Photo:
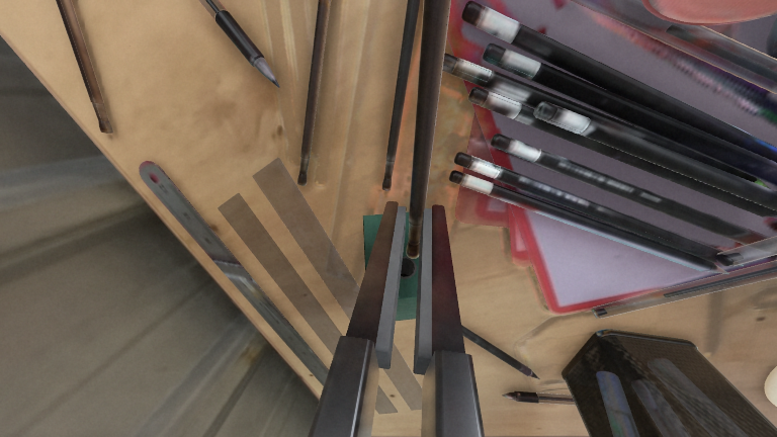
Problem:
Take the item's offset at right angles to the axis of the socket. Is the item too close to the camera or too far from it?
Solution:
Too far

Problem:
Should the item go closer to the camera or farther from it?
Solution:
Closer

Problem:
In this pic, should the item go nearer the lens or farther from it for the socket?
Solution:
Nearer

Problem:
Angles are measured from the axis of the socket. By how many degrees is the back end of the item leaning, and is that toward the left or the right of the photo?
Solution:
2°, toward the left.

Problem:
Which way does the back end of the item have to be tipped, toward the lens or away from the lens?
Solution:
Toward the lens

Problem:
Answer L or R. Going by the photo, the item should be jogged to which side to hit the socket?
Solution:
L
